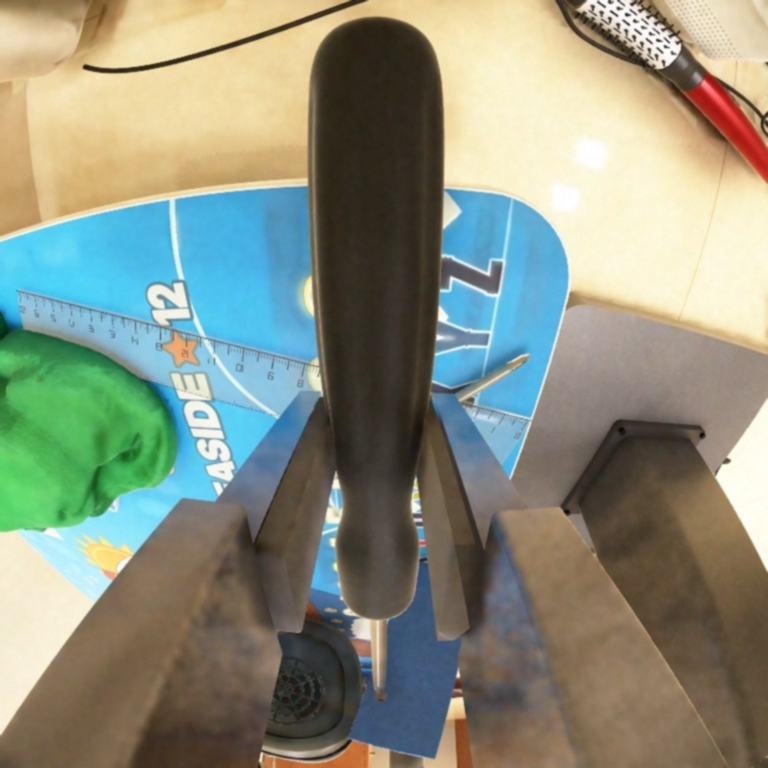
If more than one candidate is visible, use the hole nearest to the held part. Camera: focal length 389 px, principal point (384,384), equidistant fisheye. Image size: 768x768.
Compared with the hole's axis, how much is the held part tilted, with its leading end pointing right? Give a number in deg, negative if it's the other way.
1
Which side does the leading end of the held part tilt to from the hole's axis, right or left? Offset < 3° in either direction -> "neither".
neither
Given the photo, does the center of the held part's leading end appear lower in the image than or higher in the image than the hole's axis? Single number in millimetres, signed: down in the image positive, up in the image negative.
2
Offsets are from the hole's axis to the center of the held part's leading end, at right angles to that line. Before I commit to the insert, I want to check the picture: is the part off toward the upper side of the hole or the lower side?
It's off toward the lower side in the picture.
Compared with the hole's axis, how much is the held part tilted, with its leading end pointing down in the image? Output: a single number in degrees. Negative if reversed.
12
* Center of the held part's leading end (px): (379,691)
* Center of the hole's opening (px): (380,695)
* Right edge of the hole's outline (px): (386,695)
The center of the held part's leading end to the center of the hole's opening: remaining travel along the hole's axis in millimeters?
Can't tell exactly from nearly end-on: roughly 14 to 34 mm. A look from the side would settle it.
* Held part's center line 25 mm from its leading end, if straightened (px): (380,681)
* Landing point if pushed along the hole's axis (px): (379,698)
